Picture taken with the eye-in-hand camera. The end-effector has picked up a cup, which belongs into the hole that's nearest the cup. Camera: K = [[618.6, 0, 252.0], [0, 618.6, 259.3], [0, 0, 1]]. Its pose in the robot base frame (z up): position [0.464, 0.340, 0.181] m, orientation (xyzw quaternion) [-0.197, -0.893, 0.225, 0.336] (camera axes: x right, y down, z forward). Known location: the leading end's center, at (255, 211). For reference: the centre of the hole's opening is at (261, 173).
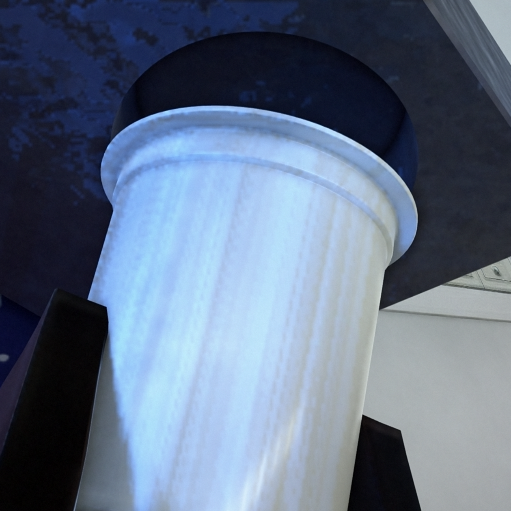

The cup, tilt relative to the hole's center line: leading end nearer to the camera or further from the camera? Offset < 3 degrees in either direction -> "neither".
nearer
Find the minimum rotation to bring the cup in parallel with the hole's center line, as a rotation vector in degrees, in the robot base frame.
[12, -11, -2]
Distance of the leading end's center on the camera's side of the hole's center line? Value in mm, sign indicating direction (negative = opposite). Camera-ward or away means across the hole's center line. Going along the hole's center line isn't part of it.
+0.3
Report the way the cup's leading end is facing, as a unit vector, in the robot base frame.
[-0.61, -0.74, 0.28]
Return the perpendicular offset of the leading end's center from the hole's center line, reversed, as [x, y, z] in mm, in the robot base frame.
[-0.2, 0.2, -0.2]
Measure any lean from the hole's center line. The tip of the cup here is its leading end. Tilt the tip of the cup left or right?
Left
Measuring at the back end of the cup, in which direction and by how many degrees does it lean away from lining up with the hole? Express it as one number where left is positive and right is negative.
+5°
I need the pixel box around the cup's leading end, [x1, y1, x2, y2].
[102, 104, 417, 280]
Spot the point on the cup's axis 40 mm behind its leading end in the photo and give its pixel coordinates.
(193, 481)
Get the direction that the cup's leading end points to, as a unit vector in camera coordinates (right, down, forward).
[0.20, -0.88, 0.43]
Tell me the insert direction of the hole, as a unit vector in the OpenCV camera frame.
[0.09, -0.75, 0.66]
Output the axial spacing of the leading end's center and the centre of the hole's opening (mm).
9.2 mm
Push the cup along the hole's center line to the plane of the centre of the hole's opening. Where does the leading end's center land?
(260, 172)
